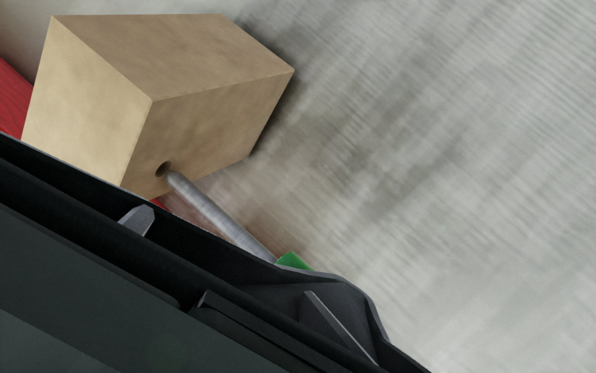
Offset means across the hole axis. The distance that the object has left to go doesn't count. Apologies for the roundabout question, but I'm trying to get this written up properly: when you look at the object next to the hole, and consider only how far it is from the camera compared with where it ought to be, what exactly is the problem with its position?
It's too far from the camera

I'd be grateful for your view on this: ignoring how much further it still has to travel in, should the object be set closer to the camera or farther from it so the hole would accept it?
closer

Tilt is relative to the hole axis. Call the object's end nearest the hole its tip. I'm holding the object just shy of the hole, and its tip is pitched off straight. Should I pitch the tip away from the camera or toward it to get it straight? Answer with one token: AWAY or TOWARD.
TOWARD

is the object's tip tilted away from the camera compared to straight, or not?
yes

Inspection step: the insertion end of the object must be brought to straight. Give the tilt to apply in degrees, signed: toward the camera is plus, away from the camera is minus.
4°
